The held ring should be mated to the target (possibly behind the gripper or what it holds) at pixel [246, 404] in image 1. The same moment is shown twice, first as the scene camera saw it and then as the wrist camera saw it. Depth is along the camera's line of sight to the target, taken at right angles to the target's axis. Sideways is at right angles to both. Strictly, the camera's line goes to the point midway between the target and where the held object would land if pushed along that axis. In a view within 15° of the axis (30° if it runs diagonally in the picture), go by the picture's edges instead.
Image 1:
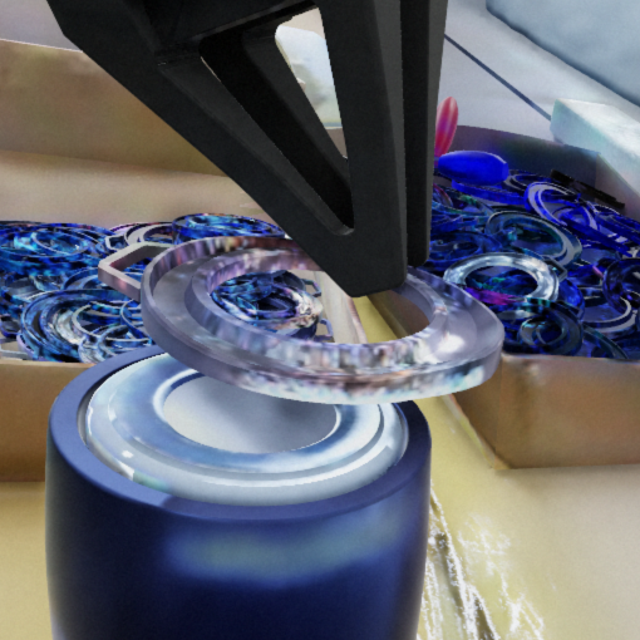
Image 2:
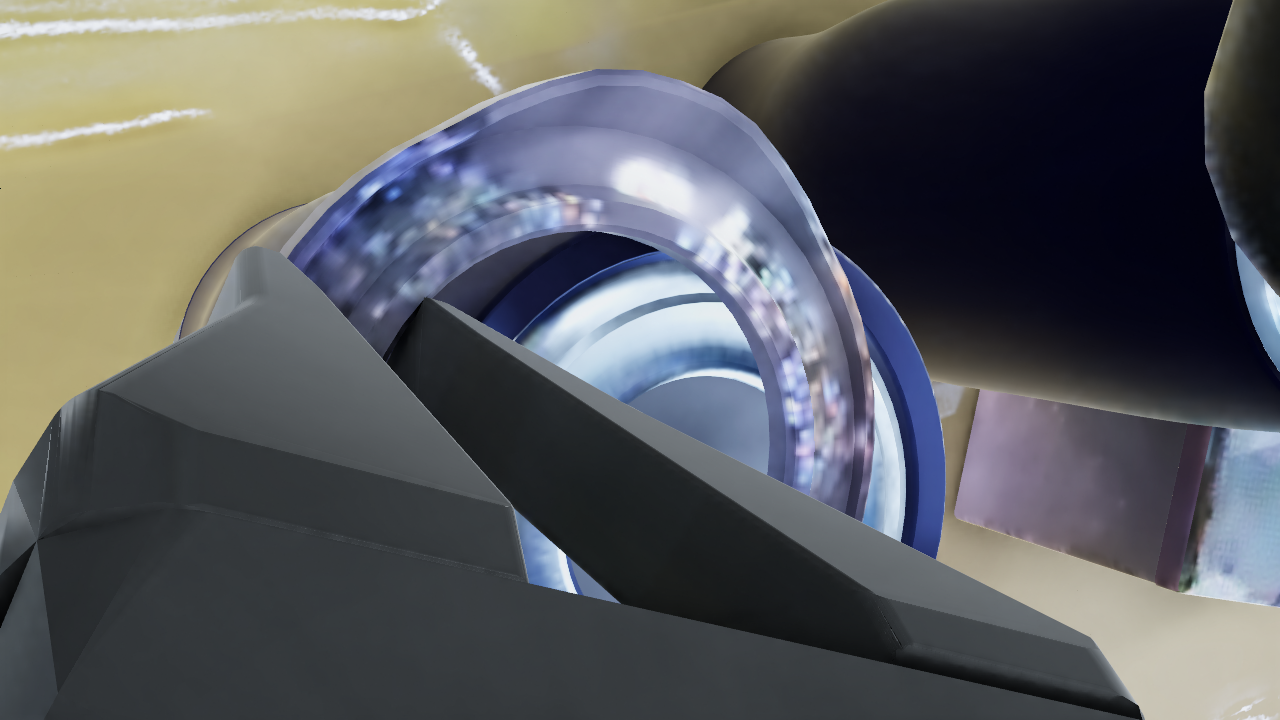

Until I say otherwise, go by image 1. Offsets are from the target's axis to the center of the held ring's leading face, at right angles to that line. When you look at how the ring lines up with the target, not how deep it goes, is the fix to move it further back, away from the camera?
No

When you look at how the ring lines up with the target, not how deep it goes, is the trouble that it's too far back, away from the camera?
Yes

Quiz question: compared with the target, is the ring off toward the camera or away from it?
Away from it

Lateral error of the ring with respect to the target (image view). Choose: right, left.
Right

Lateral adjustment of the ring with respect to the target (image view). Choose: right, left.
Left

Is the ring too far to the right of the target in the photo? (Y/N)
Y
